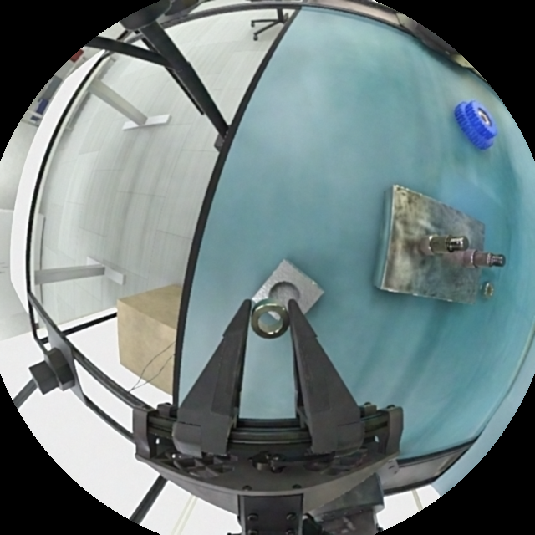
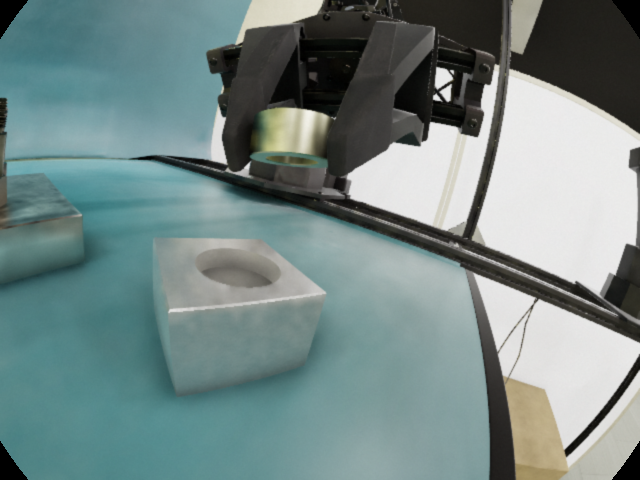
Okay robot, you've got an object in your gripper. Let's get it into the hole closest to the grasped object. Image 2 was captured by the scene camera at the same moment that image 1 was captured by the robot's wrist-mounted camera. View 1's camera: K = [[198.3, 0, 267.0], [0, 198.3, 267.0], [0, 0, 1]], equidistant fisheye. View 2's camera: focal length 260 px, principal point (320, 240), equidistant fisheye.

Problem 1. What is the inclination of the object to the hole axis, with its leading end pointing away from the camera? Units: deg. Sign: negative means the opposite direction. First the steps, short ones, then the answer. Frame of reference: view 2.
If it were straight, the object would be seen about 90° from end-on
It's seen about 99° from end-on
Its rear end leans 99 - 90 = 9° away from the camera, so its leading end points towards the camera
=> -9
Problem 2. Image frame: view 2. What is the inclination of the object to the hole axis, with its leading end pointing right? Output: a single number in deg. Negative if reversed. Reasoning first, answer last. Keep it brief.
Leading end at (292, 161)
10 mm back along its center line: (295, 128)
If it were straight, that would be at (300, 127)
The difference has a component of 3.9 px left
At about 3.44 px/mm, that's 3.9 / 3.44 = 1.1 mm
Its rear end leans asin(1.1 / 10) = 6° that way, so its leading end points right
=> +6
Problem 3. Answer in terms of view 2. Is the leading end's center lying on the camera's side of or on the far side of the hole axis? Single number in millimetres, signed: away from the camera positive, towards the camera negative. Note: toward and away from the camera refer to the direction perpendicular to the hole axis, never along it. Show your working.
View 2: leading end at (292, 161), hole at (238, 265)
View 1: leading end at (269, 315), hole at (284, 297)
Let g be the gap along the axis, d the offset away from view 2's camera, and s the offset to the right in view 2
s ≈ 9.6 mm
In view 2 it looks 31.4 mm out along the axis: 0.91 g + 0.41 d - 0.03 s = 31.4
In view 1 it looks 14.4 mm out along the axis: 0.23 g + 0.8 d + 0.56 s = 14.4
Solving: g = 34.2 mm, d = 1.5 mm
=> +1.5
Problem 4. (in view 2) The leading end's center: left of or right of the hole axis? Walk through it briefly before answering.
Leading end at (292, 161), hole at (238, 265)
Gap along the axis ≈ 34.1 mm
Pushed straight in, it lands at (268, 268)
Its miss has a component of 30.5 px right
Scale that way ≈ 3.16 px/mm
Offset = 30.5 / 3.16 = 9.7 mm
=> right
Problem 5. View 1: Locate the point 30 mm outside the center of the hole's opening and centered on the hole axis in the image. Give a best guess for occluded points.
(281, 306)
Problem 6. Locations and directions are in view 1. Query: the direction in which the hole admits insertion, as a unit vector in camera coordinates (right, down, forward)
[0.13, -0.07, 0.99]
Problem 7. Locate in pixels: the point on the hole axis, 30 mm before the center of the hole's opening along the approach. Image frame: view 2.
(255, 167)
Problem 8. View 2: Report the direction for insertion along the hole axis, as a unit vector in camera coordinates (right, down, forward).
[-0.24, 0.93, 0.27]
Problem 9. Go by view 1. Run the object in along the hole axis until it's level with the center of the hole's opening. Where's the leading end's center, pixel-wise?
(274, 302)
